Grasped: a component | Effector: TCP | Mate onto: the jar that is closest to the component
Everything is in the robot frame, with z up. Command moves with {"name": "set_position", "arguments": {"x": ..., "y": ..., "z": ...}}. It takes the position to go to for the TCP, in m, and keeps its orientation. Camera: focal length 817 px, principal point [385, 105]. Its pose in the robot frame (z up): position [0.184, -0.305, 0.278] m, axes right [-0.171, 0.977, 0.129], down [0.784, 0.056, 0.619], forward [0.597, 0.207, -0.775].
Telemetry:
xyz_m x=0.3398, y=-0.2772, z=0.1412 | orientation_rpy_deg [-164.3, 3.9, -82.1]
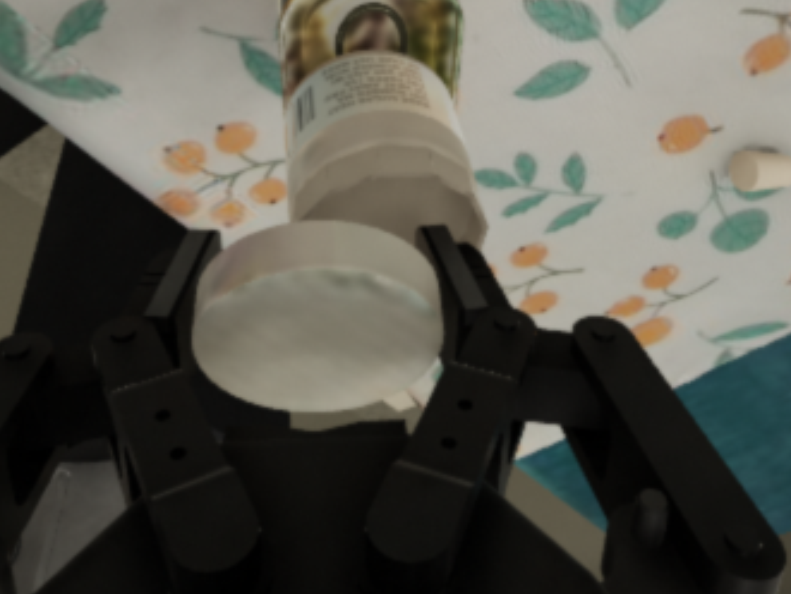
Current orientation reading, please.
[-164.3, 3.9, -82.1]
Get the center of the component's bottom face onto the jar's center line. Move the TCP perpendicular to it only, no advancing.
{"name": "set_position", "arguments": {"x": 0.3367, "y": -0.2590, "z": 0.1412}}
